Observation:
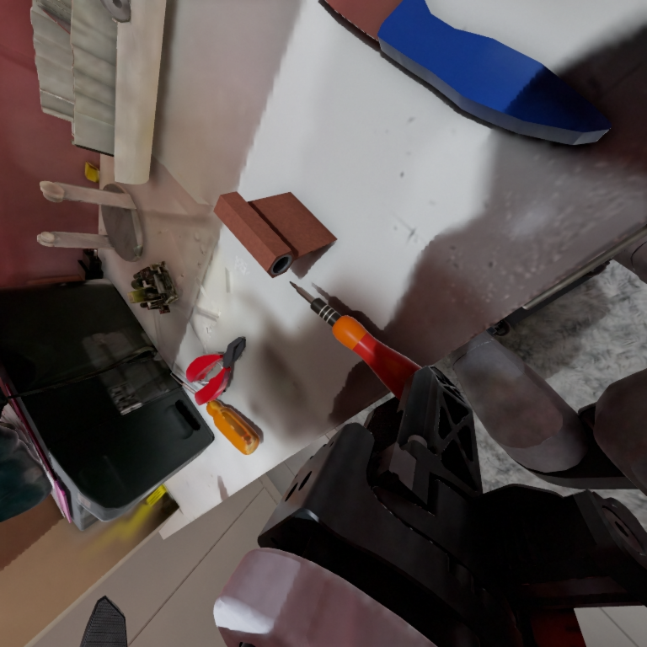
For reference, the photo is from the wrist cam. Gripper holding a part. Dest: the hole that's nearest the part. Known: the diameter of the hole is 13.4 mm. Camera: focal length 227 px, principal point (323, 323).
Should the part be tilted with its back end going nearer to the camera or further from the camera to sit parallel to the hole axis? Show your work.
If it were straight, the part would be seen about 66° from end-on
It's seen about 65° from end-on
Its back end leans 66 - 65 = 1° nearer to the camera, so its leading end points further from the camera
Answer: further
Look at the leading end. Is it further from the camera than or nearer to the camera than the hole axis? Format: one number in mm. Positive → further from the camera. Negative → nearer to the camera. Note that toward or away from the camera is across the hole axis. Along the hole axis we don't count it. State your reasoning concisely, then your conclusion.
Leading end at (289, 281), hole at (281, 265)
Gap along the axis ≈ 7.2 mm
Pushed straight in, it lands at (282, 274)
Its miss has a component of 7.4 px further from the camera
Scale that way ≈ 0.73 px/mm
Offset = 7.4 / 0.73 = 10.1 mm
Answer: 10.1
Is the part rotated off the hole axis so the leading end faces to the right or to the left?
left
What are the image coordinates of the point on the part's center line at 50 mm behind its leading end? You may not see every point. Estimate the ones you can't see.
(347, 330)
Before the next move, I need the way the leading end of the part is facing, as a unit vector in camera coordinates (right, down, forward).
[-0.74, -0.64, 0.21]
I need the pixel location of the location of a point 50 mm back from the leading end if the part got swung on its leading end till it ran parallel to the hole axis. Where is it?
(340, 338)
